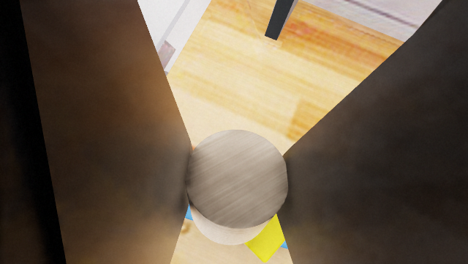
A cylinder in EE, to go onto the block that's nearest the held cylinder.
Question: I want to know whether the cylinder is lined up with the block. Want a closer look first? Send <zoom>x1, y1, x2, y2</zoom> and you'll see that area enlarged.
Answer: <zoom>110, 4, 370, 264</zoom>
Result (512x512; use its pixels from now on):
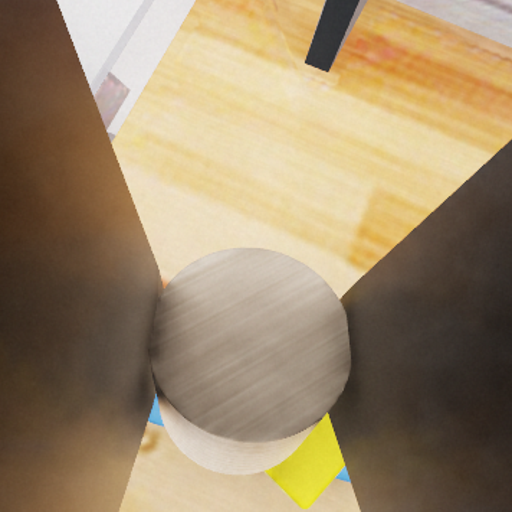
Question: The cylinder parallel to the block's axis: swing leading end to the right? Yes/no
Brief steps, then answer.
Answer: Leading end at [237, 390]
20 mm back along its center line: [246, 355]
If it were straight, that would be at [241, 381]
The difference has a component of 5.2 px to the right
At about 6.21 px/mm, that's 5.2 / 6.21 = 0.8 mm
Its rear end leans asin(0.8 / 20) = 2° that way, so its leading end points to the left
Final answer: yes
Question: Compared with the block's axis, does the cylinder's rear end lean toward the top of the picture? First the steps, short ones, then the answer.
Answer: Leading end at [237, 390]
20 mm back along its center line: [246, 355]
If it were straight, that would be at [241, 381]
The difference has a component of 26.3 px toward the top of the picture
At about 6.33 px/mm, that's 26.3 / 6.33 = 4.2 mm
Its rear end leans asin(4.2 / 20) = 12° that way, so its leading end points toward the bottom of the picture
Final answer: yes
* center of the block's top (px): [297, 393]
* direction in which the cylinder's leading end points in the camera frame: [-0.08, 0.51, 0.86]
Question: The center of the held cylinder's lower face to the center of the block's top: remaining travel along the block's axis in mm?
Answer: Unclear when looking along the axis: roughly 2 to 14 mm. A look from the side would help.
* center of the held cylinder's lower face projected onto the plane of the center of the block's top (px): [236, 393]
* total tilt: 12°
